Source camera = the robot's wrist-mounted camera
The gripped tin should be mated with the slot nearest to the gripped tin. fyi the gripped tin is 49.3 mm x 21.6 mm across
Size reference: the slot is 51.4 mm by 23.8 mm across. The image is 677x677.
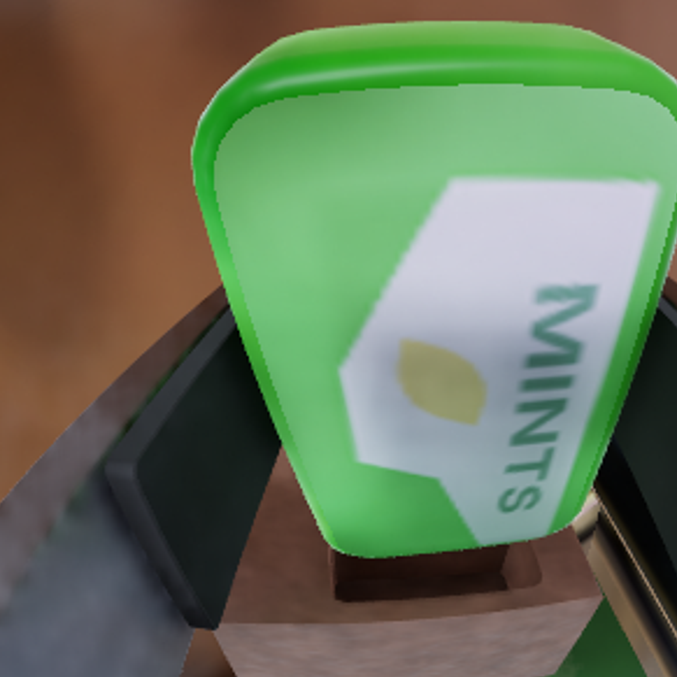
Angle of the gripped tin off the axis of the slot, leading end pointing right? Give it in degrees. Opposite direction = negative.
5
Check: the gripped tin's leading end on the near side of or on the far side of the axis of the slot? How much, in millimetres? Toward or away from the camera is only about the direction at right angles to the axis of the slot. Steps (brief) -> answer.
Leading end at [449, 509], slot at [434, 556]
Gap along the axis ≈ 23.6 mm
Pushed straight in, it lands at [438, 572]
Its miss has a component of 14.9 px to the near side
Scale that way ≈ 3.26 px/mm
Offset = 14.9 / 3.26 = 4.6 mm
So: 4.6 mm to the near side
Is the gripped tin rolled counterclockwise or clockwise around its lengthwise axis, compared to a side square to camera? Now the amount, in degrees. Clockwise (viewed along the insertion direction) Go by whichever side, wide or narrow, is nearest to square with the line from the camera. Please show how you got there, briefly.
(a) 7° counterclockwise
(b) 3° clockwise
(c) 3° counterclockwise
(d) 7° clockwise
Across its leading end, its midline runs from [356, 517] to [540, 497]
Square to the camera, that would run from [356, 508] to [541, 506]
So it's rolled about 7° counterclockwise
So: a
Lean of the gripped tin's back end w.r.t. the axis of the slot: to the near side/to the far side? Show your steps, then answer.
If it were straight, the gripped tin would be seen about 42° from end-on
It's seen about 29° from end-on
Its back end leans 42 - 29 = 13° to the near side, so its leading end points to the far side
So: Near side
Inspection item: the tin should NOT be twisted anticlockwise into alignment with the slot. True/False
False
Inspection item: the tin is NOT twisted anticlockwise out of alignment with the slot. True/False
True
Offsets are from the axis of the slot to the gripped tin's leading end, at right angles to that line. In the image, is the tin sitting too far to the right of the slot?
Yes
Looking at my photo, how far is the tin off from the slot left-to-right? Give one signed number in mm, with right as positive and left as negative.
+1.5 mm
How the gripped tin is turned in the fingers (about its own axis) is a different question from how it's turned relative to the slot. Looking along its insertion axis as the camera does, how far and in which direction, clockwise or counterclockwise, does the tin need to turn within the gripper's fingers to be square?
It needs to turn 6° clockwise in the fingers.
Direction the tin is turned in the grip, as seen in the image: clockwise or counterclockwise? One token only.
counterclockwise
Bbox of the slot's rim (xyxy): [328, 514, 546, 602]
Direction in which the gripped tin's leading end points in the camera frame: [-0.02, 0.72, 0.70]
